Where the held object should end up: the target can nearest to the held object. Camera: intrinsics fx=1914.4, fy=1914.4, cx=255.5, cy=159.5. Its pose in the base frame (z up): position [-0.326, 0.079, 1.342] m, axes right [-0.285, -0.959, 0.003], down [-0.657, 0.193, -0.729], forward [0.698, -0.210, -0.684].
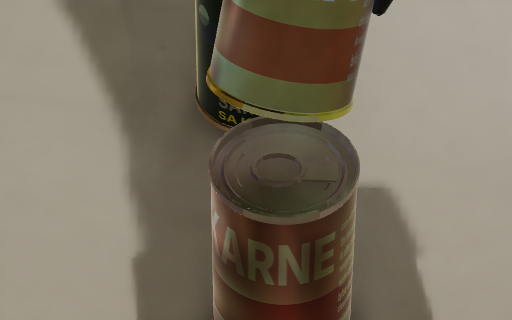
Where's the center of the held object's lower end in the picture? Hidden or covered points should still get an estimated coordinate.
(279, 91)

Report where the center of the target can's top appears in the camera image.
(284, 163)

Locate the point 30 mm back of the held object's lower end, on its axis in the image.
(294, 13)

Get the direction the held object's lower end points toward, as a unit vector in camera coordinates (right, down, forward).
[-0.17, 0.90, 0.40]

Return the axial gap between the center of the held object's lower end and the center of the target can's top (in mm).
12 mm

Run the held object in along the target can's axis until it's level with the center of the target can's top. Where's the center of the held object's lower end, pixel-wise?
(279, 116)

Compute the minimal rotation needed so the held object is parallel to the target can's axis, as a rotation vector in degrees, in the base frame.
[-15, -15, 0]

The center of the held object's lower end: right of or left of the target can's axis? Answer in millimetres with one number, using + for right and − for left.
-2

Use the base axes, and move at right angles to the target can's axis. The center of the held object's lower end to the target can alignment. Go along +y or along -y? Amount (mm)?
+y, 6 mm

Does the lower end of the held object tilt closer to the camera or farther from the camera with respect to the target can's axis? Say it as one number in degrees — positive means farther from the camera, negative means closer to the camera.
-19

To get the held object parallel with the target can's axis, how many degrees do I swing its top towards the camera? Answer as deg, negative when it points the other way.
19

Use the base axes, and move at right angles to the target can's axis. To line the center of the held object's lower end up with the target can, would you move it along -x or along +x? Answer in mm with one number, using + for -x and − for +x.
24

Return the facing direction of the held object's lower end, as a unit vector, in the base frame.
[-0.26, 0.25, -0.93]

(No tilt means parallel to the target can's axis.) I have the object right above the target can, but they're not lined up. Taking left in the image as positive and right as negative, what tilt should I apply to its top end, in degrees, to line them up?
9°

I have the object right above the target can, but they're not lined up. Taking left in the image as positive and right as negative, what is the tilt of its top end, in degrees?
-9°

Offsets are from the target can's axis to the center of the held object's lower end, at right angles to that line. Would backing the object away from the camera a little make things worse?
Yes

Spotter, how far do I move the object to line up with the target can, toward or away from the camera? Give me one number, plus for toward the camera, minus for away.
+25 mm

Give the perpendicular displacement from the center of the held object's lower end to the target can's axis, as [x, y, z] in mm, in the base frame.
[-24.3, 5.6, 0.0]
